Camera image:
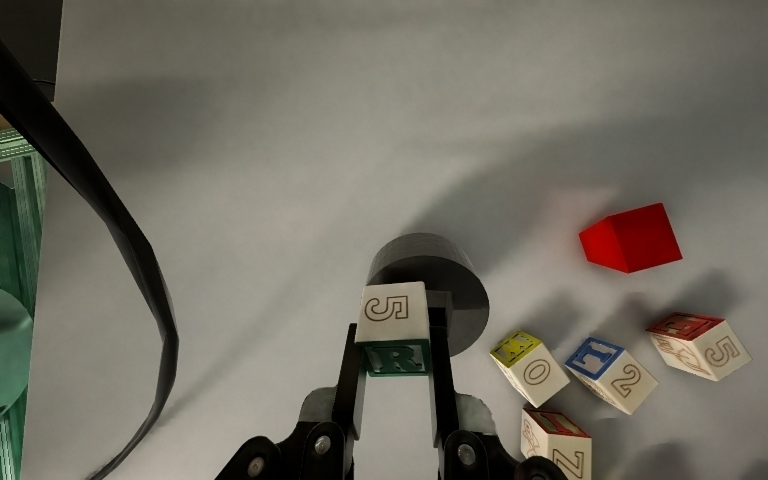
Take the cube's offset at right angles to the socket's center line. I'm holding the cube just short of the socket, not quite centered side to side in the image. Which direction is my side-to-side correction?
Rightward.

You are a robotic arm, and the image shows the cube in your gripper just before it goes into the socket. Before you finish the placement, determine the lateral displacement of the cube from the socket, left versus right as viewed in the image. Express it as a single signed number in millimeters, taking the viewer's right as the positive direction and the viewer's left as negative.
-13.7 mm

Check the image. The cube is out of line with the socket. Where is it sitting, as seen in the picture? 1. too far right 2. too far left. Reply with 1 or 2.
2

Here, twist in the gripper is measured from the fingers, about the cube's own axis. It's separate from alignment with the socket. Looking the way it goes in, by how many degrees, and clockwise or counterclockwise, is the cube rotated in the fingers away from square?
It's rotated 8° counterclockwise away from square.

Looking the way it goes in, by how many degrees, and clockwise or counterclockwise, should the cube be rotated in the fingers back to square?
It should be rotated 8° clockwise back to square.

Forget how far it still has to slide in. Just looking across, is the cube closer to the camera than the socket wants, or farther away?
closer

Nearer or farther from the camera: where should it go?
farther

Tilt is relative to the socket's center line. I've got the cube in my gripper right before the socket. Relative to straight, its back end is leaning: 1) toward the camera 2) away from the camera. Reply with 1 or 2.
2

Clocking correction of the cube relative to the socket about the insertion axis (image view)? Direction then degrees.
CW 11 deg

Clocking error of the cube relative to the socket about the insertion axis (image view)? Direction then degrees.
CCW 11 deg
